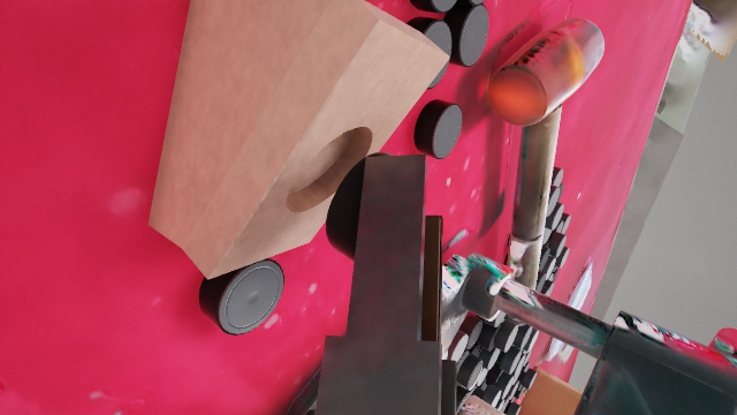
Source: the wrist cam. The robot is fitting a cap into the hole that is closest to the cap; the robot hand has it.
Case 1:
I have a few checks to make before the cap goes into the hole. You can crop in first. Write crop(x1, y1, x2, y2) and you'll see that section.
crop(260, 80, 440, 260)
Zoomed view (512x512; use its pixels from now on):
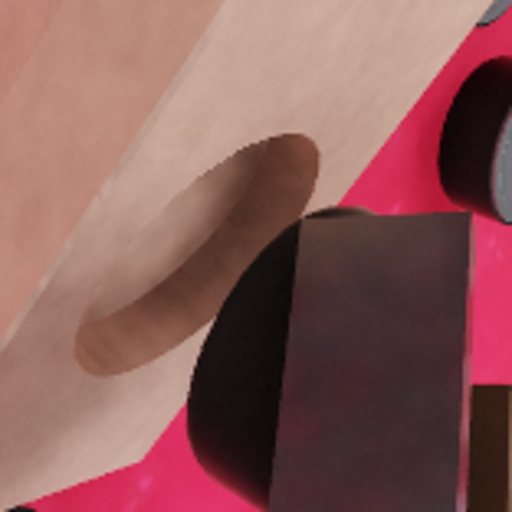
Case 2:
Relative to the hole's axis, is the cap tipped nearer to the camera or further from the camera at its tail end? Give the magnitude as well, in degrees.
12° nearer
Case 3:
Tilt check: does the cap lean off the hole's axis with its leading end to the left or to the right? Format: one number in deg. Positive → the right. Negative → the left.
-14
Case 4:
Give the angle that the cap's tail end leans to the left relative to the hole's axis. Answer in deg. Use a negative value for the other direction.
-14
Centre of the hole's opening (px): [202, 260]
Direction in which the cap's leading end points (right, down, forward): [-0.79, -0.45, 0.42]
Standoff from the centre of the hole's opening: 13.8 mm
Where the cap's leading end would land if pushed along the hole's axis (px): [201, 259]
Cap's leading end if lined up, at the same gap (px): [284, 342]
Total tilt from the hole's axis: 18°
